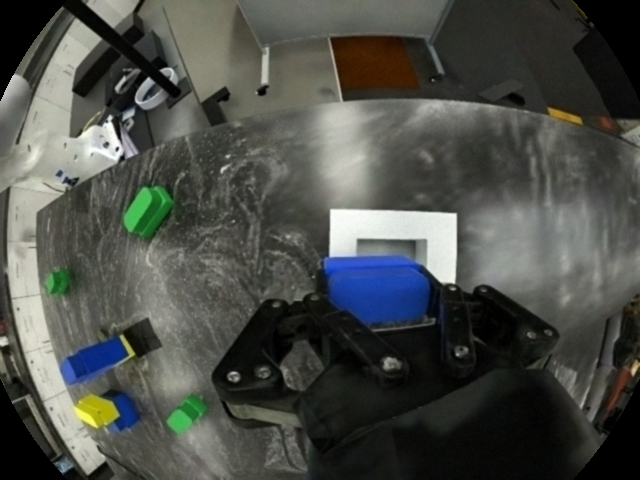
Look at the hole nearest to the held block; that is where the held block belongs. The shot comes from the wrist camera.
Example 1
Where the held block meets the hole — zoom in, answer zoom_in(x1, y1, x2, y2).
zoom_in(220, 160, 450, 390)
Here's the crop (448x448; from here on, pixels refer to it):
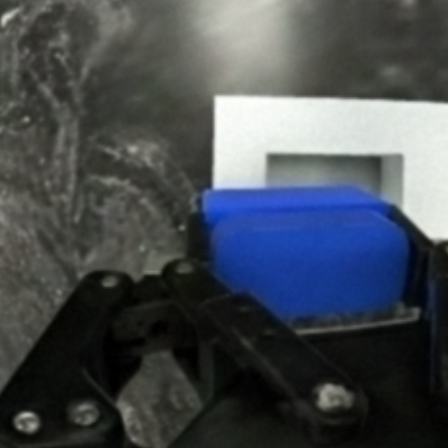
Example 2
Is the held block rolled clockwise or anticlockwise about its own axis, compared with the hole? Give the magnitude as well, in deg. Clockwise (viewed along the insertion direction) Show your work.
Across its leading end, its midline runs from x=203, y=227 to x=353, y=221
Matched to the hole, that would run from x=203, y=224 to x=353, y=224
So it's rolled about 2° anticlockwise
Answer: 2° anticlockwise
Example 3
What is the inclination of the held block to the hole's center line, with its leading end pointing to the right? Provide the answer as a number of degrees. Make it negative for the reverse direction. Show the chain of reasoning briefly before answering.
Leading end at x=280, y=225
50 mm back along its center line: x=309, y=264
If it were straight, that would be at x=296, y=246
The difference has a component of 13.9 px to the right
At about 3.21 px/mm, that's 13.9 / 3.21 = 4.3 mm
Its back end leans asin(4.3 / 50) = 5° that way, so its leading end points to the left
Answer: -5
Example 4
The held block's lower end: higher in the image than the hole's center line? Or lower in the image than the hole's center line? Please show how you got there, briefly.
Leading end at x=280, y=225, hole at x=336, y=188
Gap along the axis ≈ 16.1 mm
Pushed straight in, it lands at x=277, y=220
Its miss has a component of 31.2 px toward the bottom of the picture
Scale that way ≈ 2.24 px/mm
Offset = 31.2 / 2.24 = 13.9 mm
Answer: lower
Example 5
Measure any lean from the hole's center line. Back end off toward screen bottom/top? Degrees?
Toward screen bottom, 7°
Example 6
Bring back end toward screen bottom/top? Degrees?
Toward screen top, 7°
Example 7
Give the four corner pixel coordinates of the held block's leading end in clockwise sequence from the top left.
x=203, y=189, x=355, y=185, x=351, y=257, x=204, y=264
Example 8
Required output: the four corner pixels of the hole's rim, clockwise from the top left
x=266, y=151, x=404, y=153, x=402, y=224, x=264, y=224
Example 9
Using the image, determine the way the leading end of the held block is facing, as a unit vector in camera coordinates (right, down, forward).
[0.00, -0.10, 1.00]
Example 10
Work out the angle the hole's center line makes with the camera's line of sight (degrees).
13
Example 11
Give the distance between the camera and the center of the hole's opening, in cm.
21.2 cm
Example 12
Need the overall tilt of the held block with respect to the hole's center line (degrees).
8
